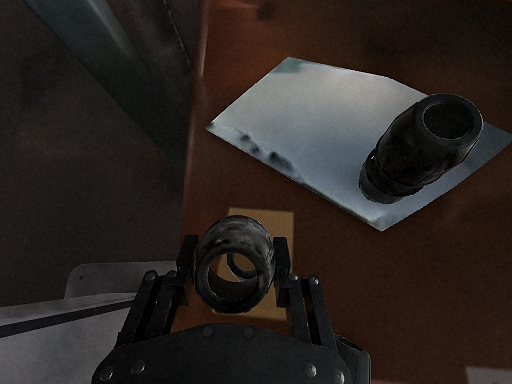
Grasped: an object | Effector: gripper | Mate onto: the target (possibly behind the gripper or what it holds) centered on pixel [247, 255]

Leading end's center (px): (237, 251)
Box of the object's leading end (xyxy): [200, 214, 273, 287]
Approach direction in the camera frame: [0.13, 0.29, 0.95]
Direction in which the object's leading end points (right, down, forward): [-0.02, -0.04, 1.00]

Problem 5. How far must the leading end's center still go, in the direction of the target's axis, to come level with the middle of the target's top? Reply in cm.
Unclear when looking along the axis: about 2.40 to 4.60 cm. A side view would settle it.
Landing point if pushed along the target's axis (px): (247, 254)
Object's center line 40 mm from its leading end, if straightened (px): (220, 245)

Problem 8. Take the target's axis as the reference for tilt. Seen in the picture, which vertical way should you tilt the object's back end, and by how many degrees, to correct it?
Up, 19°

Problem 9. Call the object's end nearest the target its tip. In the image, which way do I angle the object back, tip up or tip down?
Tip down

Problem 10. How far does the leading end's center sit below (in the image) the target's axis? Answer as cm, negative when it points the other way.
-0.08

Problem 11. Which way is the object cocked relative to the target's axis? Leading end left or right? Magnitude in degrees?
Left, 9 degrees

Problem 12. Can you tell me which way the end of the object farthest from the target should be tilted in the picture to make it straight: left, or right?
Left
